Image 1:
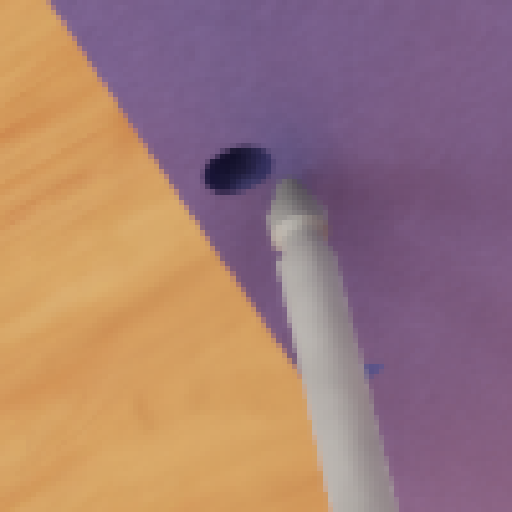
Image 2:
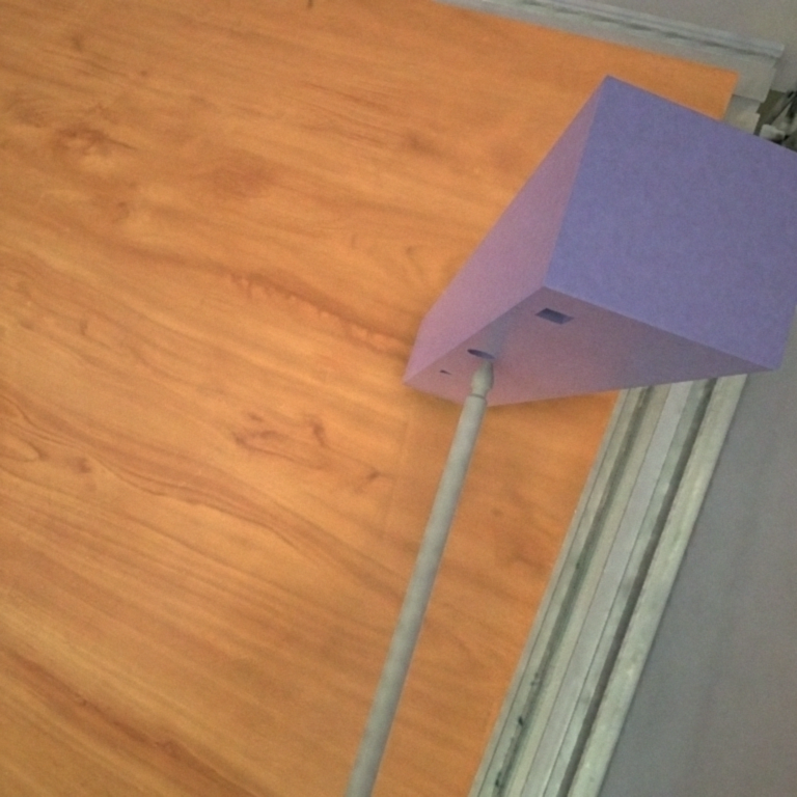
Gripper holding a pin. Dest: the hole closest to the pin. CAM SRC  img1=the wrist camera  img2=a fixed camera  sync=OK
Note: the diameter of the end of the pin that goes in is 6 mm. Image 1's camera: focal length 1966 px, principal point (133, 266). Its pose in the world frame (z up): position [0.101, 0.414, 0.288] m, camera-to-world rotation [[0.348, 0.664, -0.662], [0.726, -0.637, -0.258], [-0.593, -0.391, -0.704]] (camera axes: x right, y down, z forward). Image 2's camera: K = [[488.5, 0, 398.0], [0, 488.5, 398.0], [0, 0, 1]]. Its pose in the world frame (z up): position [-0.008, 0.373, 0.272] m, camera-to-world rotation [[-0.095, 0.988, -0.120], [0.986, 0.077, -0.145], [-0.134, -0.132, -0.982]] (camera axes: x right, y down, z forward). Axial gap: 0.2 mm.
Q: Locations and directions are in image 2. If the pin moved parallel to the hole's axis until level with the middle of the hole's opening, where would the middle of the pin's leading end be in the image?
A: (488, 361)
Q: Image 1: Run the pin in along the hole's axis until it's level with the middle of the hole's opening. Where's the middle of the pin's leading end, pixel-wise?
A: (288, 182)
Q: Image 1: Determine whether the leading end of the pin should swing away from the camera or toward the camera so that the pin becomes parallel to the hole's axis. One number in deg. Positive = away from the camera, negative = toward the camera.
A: -7
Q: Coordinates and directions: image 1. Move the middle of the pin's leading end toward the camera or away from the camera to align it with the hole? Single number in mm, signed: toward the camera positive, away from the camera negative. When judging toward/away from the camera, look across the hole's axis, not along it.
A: 4
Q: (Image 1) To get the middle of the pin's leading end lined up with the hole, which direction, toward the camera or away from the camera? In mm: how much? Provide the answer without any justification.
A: Toward, 4 mm
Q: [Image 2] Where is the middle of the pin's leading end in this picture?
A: (488, 362)
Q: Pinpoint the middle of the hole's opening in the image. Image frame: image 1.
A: (238, 170)
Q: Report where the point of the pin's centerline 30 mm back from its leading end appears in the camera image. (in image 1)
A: (339, 402)
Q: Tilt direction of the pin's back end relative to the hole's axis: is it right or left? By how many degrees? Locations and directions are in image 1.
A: Left, 3°
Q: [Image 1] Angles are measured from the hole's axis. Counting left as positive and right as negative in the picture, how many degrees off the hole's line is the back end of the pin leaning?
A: 3°
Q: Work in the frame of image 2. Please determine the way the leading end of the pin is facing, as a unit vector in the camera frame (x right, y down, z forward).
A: [0.31, -0.92, 0.22]
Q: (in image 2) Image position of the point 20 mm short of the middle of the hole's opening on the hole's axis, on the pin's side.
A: (458, 425)
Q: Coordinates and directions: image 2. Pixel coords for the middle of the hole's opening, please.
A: (480, 354)
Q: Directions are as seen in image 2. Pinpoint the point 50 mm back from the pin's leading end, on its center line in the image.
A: (435, 538)
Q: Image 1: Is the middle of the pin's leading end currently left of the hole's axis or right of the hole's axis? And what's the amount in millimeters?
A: Right, 5 mm
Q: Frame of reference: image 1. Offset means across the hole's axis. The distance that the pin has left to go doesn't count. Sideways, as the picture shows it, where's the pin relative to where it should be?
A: Too far right
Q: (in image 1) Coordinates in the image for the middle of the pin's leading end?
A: (288, 183)
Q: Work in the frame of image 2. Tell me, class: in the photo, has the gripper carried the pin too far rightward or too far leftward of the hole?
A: It has carried it too far rightward.
